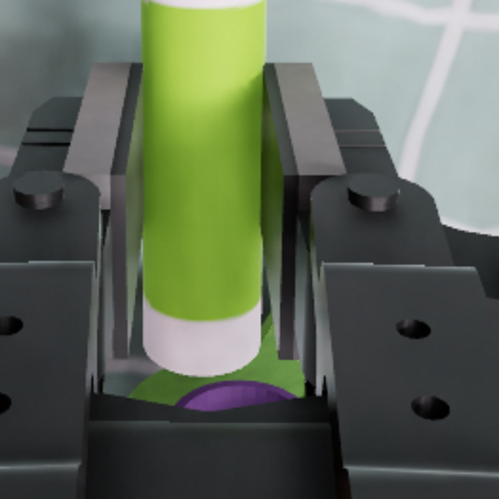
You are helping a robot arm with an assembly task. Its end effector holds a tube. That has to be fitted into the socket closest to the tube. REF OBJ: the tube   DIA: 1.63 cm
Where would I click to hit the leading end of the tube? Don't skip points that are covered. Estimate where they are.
(201, 346)
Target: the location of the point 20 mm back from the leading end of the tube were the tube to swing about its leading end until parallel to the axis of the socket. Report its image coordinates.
(202, 216)
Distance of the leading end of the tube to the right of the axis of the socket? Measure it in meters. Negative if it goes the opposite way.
-0.006
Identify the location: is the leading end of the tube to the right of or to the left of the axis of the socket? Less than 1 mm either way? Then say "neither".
left
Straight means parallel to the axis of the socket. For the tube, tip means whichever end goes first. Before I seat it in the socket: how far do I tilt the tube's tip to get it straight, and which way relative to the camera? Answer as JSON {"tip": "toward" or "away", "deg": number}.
{"tip": "away", "deg": 2.1}
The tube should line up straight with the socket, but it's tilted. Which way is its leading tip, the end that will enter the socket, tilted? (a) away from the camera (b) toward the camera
b
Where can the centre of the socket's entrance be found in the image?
(242, 424)
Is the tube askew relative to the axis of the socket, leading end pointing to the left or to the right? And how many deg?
0.1° right
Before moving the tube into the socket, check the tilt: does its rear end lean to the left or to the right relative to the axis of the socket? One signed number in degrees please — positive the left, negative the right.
0.1
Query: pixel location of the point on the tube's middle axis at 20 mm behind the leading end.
(202, 213)
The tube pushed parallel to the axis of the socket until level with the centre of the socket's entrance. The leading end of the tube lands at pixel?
(201, 392)
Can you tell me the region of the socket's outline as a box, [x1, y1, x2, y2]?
[178, 385, 306, 466]
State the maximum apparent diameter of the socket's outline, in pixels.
129
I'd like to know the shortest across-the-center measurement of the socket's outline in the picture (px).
80
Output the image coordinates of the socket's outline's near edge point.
(243, 466)
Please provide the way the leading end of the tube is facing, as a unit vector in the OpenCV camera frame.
[0.00, 0.97, 0.22]
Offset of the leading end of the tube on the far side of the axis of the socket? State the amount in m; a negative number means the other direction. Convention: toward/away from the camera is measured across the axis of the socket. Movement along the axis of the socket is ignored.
0.007
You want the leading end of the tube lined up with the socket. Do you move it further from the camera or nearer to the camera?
nearer
